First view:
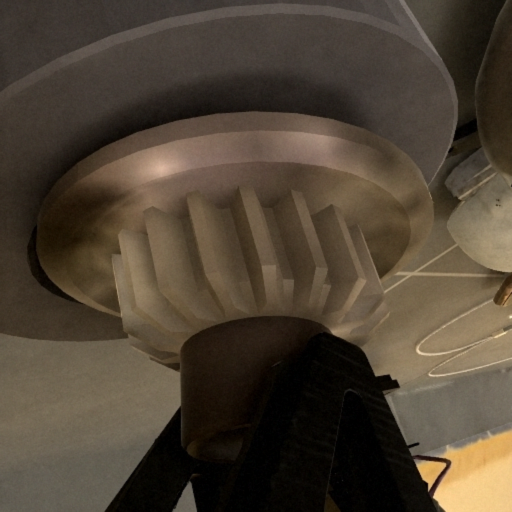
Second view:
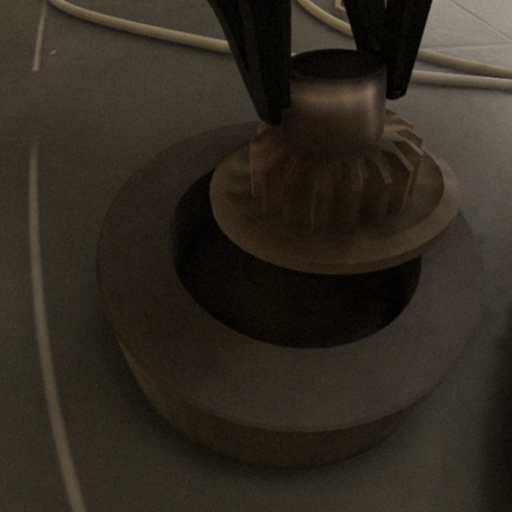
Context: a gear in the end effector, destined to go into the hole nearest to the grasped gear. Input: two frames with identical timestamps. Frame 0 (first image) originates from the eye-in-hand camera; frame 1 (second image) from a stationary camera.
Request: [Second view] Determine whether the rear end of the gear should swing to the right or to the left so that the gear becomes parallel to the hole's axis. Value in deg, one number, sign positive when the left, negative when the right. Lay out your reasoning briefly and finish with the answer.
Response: Leading end at (333, 192)
30 mm back along its center line: (331, 110)
If it were straight, that would be at (348, 118)
The difference has a component of 18.3 px to the left
At about 3.41 px/mm, that's 18.3 / 3.41 = 5.4 mm
Its rear end leans asin(5.4 / 30) = 10° that way, so its leading end points to the right
Final answer: -10
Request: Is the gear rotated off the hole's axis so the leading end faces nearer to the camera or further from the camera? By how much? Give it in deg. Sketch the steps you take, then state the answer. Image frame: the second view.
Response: If it were straight, the gear would be seen about 47° from end-on
It's seen about 55° from end-on
Its rear end leans 55 - 47 = 8° further from the camera, so its leading end points nearer to the camera
Final answer: 8° nearer
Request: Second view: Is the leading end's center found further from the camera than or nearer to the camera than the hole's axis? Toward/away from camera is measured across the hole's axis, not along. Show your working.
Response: The second view: leading end at (333, 192), hole at (296, 234)
The first view: leading end at (237, 232), hole at (208, 232)
Let g be the gap along the axis, d the offset away from the second view's camera, and s the offset to the right in the second view
s ≈ 9.3 mm
In the second view it looks 15.5 mm out along the axis: 0.66 g + 0.75 d - 0.04 s = 15.5
In the first view it looks 2.1 mm out along the axis: 0.88 g - 0.45 d - 0.12 s = 2.1
Solving: g = 10.0 mm, d = 12.4 mm
Final answer: Further
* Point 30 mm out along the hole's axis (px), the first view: (246, 343)
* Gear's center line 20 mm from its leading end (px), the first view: (247, 316)
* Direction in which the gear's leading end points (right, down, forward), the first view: [-0.11, -0.87, 0.48]
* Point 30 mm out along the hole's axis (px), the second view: (307, 165)
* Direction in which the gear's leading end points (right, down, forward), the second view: [0.03, 0.84, 0.54]
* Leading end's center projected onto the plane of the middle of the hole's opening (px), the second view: (328, 213)
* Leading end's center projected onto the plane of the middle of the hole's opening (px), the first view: (224, 196)
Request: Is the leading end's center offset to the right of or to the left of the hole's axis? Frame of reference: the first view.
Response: Right
